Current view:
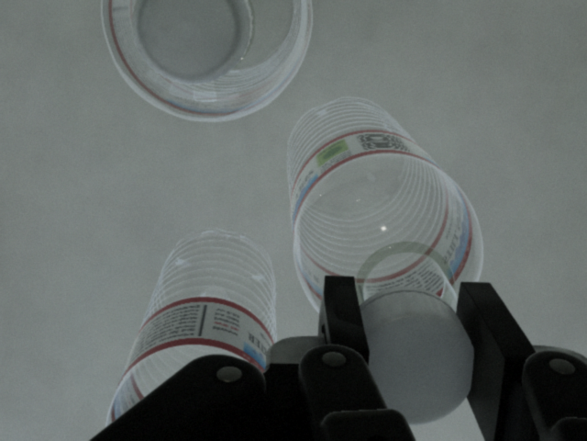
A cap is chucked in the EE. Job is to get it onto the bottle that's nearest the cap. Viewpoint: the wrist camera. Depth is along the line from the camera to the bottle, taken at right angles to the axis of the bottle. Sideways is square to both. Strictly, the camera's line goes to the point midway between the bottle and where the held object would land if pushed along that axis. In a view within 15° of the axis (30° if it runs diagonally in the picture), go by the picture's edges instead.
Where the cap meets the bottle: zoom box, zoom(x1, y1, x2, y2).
zoom(230, 140, 530, 440)
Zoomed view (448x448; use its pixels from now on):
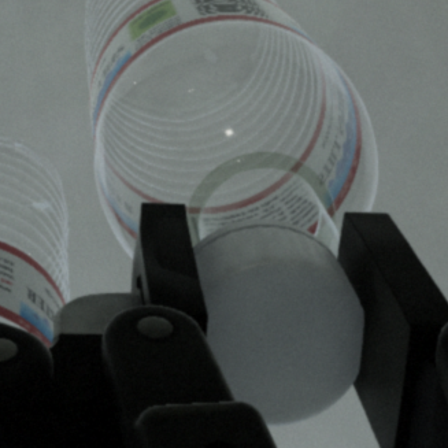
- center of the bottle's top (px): [261, 224]
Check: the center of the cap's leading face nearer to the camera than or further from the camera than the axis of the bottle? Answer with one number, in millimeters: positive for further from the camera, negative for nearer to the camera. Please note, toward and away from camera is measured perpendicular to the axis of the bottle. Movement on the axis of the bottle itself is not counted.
-8.1
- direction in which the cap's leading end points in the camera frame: [-0.02, -0.27, 0.96]
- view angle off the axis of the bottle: 26.4°
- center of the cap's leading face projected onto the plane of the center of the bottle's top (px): [219, 201]
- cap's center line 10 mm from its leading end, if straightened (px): [270, 334]
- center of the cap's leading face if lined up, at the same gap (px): [309, 330]
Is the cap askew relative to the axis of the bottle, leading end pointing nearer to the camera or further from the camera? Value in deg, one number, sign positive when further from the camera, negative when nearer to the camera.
3.2
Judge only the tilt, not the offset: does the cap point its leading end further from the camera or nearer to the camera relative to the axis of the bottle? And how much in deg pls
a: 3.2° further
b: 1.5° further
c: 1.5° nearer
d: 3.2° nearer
a
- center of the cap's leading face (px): [258, 302]
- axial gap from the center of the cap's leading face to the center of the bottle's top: 41.3 mm
